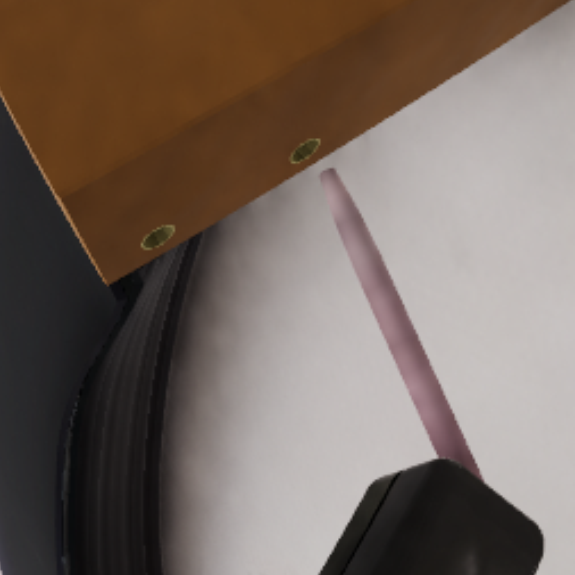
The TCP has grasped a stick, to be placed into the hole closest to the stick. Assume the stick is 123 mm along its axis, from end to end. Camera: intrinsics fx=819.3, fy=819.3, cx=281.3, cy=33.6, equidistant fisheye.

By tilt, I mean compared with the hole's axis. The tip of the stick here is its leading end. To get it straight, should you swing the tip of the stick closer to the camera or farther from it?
farther

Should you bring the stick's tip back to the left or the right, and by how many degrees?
The left, 14°

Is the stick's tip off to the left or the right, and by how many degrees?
The right, 14°

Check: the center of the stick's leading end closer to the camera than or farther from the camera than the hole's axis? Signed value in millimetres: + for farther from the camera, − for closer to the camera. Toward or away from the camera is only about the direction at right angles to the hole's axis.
-0.2

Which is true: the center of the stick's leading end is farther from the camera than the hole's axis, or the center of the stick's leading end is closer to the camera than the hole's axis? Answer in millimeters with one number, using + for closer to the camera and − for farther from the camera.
0.2

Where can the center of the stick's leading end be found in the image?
[326, 172]

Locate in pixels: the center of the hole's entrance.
[304, 150]

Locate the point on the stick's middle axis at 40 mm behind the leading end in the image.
[439, 422]

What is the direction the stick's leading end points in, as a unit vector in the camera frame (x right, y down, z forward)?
[-0.37, -0.81, 0.46]

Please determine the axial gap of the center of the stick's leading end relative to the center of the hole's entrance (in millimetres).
5.0 mm

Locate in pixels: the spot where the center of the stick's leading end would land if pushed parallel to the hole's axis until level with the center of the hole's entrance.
[307, 148]

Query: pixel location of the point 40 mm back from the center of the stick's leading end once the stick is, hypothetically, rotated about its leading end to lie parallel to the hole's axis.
[501, 383]
